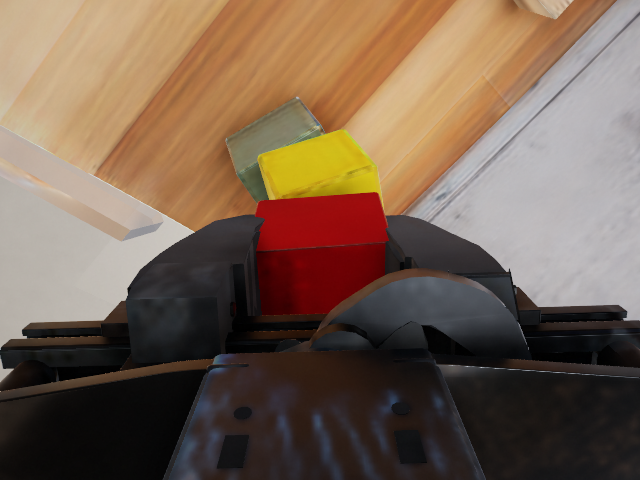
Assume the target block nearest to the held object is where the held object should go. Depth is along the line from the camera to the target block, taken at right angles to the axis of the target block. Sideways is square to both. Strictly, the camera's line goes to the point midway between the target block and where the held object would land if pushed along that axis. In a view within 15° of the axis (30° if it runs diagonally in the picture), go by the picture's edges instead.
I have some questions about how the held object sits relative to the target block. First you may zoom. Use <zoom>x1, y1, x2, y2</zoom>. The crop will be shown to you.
<zoom>150, 130, 460, 440</zoom>
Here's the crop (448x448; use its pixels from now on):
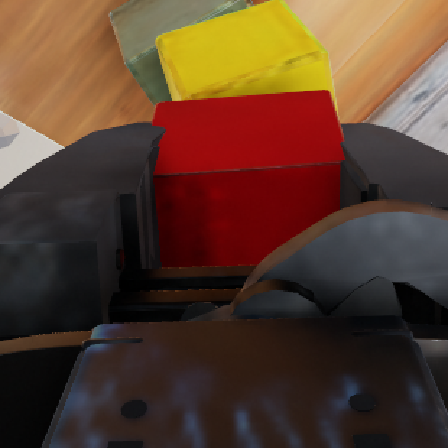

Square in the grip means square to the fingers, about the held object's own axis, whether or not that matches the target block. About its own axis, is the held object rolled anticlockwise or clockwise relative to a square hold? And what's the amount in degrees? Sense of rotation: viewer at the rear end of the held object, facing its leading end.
3° anticlockwise

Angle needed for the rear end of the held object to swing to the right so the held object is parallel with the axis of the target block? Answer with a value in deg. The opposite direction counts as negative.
+11

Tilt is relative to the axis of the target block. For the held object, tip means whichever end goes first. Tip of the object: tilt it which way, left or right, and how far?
11° to the left

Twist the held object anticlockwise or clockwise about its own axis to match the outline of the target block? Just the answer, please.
Anticlockwise

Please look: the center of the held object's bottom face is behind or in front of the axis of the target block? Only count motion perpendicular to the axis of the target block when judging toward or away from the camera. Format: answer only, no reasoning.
In front

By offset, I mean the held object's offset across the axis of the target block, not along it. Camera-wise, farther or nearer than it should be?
Nearer

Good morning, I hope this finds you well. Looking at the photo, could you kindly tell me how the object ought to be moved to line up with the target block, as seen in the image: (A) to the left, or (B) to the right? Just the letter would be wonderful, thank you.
B

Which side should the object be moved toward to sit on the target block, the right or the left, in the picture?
right

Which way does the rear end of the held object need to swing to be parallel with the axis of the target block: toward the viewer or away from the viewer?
Away

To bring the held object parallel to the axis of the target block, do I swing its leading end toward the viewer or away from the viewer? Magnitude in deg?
14° toward

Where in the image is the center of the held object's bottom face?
[248, 169]

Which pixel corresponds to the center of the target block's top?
[271, 138]

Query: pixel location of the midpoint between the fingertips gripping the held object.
[249, 198]

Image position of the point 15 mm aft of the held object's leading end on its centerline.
[249, 210]

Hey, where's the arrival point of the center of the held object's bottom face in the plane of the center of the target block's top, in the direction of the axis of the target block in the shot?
[229, 132]
